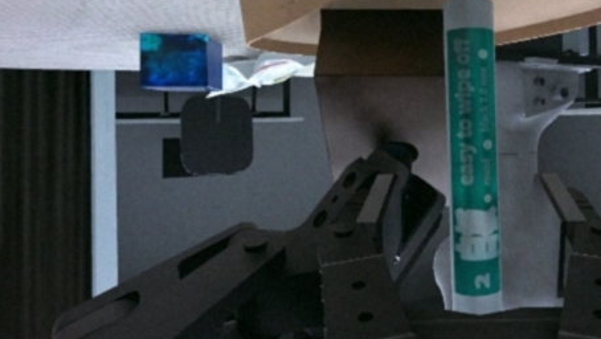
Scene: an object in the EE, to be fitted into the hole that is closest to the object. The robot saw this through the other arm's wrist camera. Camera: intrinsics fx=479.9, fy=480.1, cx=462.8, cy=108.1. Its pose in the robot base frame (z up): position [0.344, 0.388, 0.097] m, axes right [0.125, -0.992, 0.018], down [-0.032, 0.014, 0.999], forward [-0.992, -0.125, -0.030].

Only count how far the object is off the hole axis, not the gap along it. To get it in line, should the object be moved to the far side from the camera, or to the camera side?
To the far side from the camera, 1.6 mm.

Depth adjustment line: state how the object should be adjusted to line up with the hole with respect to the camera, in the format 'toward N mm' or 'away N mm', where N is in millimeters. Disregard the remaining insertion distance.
away 1.6 mm

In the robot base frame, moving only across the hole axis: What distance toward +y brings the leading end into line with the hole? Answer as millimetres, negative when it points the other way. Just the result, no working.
-1.8

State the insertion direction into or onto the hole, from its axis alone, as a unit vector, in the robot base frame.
[-0.65, 0.00, -0.76]

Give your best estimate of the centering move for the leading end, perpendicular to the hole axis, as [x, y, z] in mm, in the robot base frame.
[-1.2, -1.8, 1.1]

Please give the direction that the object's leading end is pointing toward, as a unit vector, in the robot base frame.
[-0.64, -0.10, -0.76]

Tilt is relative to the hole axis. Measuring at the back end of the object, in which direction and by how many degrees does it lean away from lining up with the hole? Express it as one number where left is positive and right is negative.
+6°

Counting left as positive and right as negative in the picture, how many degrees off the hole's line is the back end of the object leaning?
6°
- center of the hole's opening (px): [397, 154]
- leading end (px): [393, 155]
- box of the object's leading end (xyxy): [373, 143, 412, 166]
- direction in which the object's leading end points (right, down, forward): [0.01, -0.74, 0.67]
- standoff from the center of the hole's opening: 1.6 mm
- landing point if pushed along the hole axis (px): [393, 152]
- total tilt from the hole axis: 6°
